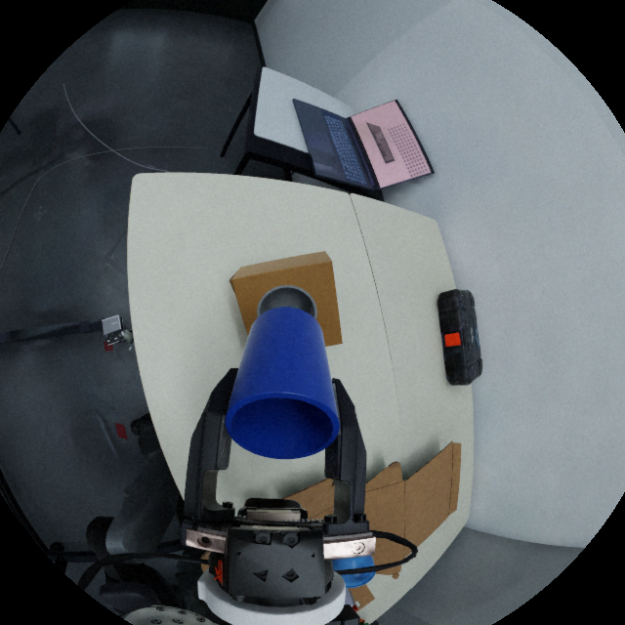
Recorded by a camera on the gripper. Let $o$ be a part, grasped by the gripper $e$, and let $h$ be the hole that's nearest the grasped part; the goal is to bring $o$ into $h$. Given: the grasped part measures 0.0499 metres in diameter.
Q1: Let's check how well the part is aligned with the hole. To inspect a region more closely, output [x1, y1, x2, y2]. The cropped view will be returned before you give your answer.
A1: [140, 160, 450, 470]
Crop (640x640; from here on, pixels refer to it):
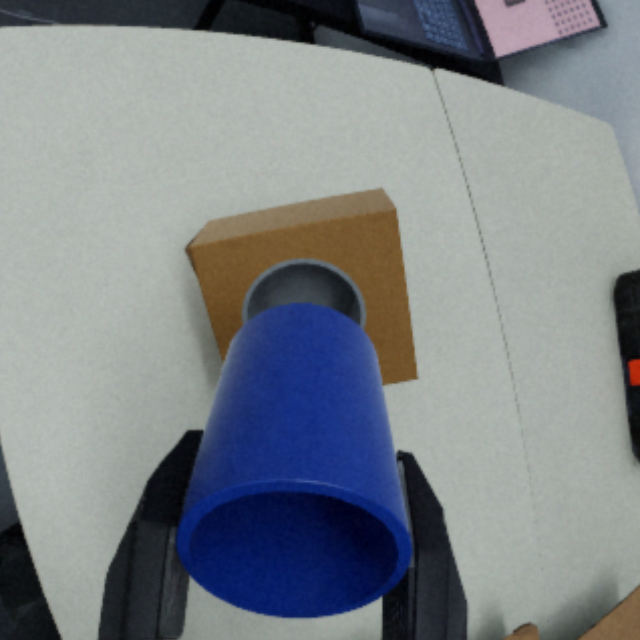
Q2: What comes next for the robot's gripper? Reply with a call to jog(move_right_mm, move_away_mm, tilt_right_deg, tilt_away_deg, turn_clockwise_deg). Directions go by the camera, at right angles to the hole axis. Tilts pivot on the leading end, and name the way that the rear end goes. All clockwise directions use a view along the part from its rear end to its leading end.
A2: jog(0.1, 15.1, 1, -2, 0)
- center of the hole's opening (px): (303, 317)
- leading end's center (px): (301, 372)
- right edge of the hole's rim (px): (361, 319)
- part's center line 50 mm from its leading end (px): (296, 483)
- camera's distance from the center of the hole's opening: 24.0 cm
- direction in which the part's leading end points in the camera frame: [-0.06, -0.45, 0.89]
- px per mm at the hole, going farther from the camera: 1.9
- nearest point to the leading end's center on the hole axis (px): (301, 411)
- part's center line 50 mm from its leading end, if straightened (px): (299, 478)
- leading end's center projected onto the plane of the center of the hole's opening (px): (304, 287)
